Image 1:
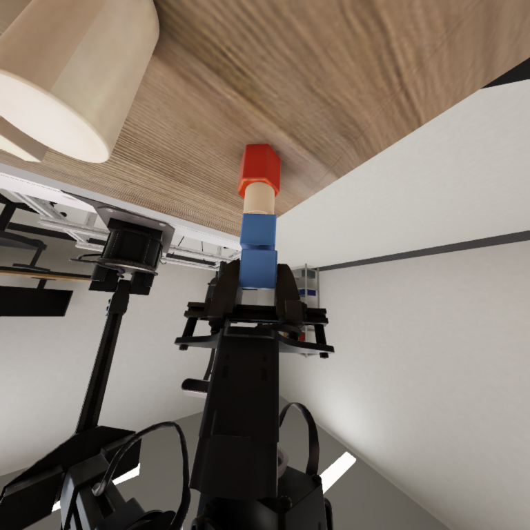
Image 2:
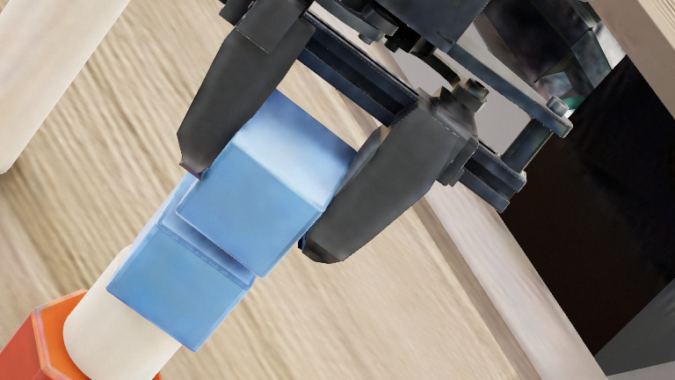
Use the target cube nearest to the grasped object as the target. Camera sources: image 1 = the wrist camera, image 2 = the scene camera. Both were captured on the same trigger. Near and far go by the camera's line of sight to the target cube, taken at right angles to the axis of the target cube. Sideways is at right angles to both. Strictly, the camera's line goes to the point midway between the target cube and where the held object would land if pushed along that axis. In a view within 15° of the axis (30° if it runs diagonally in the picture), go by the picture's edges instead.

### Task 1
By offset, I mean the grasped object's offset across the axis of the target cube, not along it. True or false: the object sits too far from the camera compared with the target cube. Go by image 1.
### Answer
False
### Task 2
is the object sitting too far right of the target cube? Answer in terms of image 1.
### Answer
yes
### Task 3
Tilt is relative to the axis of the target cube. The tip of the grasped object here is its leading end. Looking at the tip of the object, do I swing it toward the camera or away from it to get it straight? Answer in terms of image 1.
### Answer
Away
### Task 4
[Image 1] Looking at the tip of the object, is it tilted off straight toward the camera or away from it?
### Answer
Toward
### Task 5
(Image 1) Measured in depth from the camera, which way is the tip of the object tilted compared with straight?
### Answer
Toward the camera
